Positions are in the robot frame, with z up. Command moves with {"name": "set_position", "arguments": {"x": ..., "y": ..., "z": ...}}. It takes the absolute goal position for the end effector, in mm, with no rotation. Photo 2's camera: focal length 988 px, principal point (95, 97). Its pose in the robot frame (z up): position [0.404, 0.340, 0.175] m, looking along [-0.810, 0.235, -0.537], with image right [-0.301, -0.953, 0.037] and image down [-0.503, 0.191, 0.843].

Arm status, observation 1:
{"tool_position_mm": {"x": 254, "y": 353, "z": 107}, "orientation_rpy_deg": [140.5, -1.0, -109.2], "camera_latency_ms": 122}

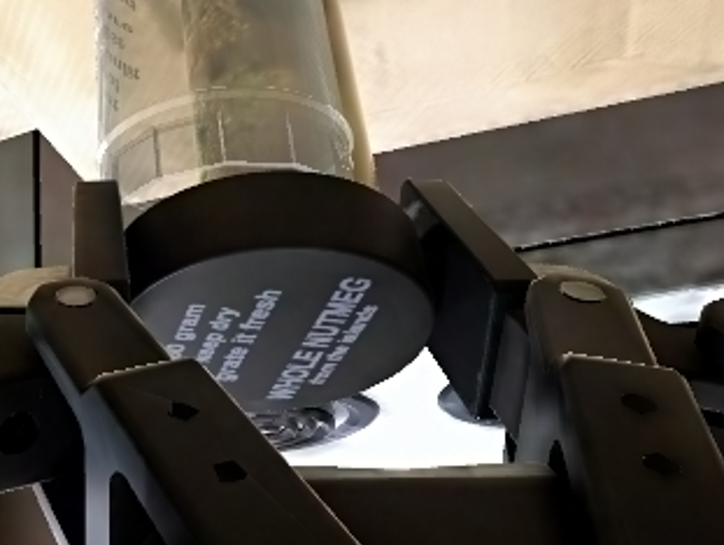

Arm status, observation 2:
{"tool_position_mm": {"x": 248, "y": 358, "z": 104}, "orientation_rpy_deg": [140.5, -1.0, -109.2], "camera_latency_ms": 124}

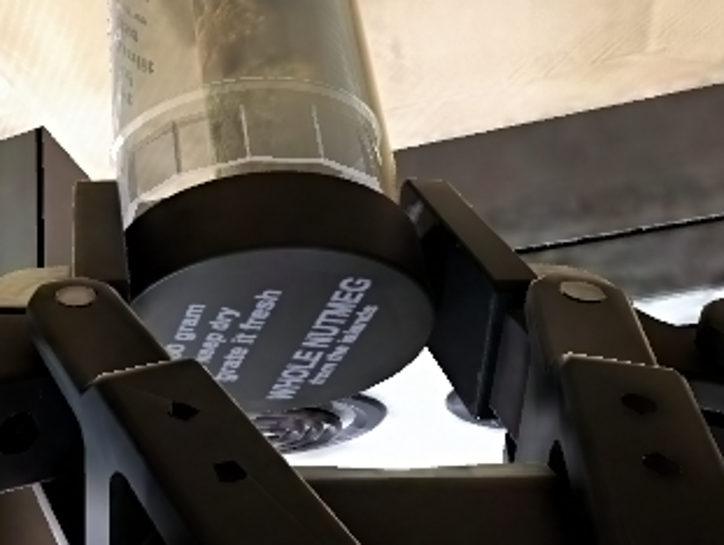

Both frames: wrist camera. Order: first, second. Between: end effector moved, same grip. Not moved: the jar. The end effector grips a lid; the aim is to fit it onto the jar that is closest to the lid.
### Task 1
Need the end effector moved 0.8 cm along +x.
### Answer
{"name": "set_position", "arguments": {"x": 256, "y": 358, "z": 104}}
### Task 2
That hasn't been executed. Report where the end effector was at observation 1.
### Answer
{"x": 254, "y": 353, "z": 107}
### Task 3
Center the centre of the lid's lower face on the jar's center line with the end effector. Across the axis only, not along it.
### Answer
{"name": "set_position", "arguments": {"x": 248, "y": 358, "z": 104}}
